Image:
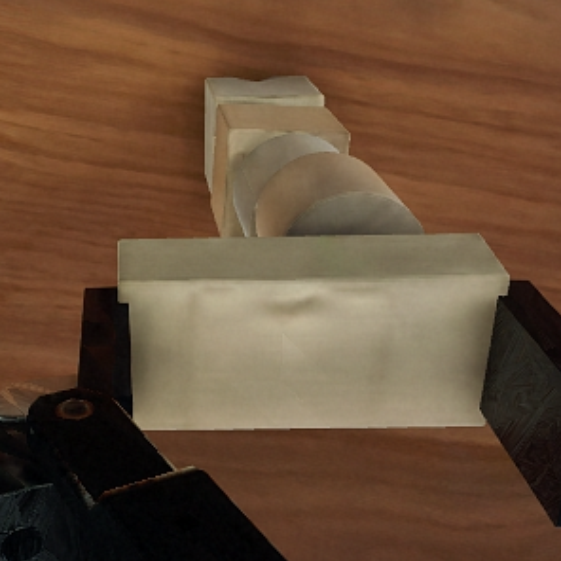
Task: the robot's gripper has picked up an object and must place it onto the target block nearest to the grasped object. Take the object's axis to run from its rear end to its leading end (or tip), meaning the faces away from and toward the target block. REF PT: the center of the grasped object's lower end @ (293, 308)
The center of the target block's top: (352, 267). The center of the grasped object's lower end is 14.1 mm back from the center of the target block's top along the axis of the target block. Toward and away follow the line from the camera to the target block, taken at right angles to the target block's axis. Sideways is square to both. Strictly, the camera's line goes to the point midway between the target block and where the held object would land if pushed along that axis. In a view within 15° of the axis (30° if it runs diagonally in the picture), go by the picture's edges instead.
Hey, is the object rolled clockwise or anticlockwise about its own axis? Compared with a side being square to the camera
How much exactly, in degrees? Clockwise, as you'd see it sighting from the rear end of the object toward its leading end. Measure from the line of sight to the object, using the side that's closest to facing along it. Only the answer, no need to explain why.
18° clockwise
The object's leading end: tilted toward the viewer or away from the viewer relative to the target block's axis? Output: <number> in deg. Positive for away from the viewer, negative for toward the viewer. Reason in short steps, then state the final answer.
If it were straight, the object would be seen about 25° from end-on
It's seen about 31° from end-on
Its rear end leans 31 - 25 = 6° away from the viewer, so its leading end points toward the viewer
Answer: -6
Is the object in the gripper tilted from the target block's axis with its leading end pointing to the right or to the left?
right
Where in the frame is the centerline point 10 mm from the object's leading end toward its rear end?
(302, 339)
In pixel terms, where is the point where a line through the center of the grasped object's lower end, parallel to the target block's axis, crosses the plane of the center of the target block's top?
(280, 278)
